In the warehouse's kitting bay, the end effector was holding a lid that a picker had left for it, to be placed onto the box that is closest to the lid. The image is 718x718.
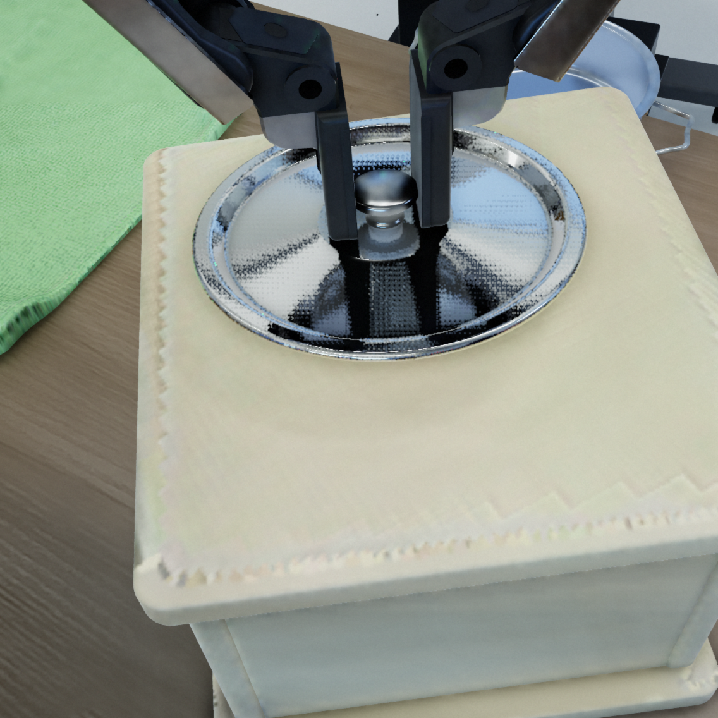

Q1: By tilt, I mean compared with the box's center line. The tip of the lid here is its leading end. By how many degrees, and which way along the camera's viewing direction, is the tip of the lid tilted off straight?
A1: 7.9° toward the camera

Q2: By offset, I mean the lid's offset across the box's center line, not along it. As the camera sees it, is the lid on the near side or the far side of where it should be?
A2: the far side

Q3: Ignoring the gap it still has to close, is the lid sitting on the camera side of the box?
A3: No

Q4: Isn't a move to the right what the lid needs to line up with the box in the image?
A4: Yes
